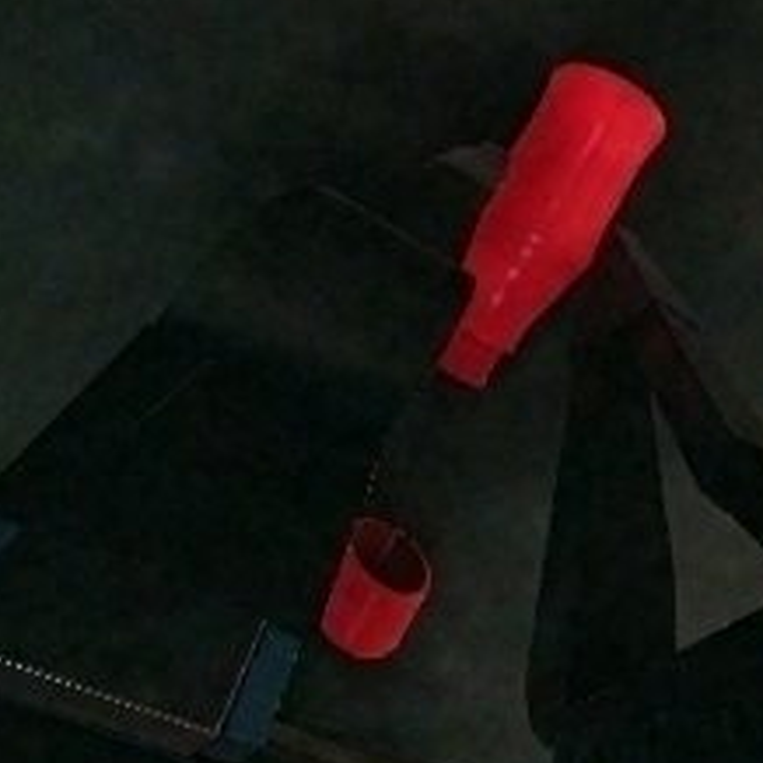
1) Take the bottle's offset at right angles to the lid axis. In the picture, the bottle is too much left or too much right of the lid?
Too much left
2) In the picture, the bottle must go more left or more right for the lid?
More right
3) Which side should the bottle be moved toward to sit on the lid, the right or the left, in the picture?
right
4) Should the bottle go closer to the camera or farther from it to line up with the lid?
Farther
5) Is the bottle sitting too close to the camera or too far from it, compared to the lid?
Too close
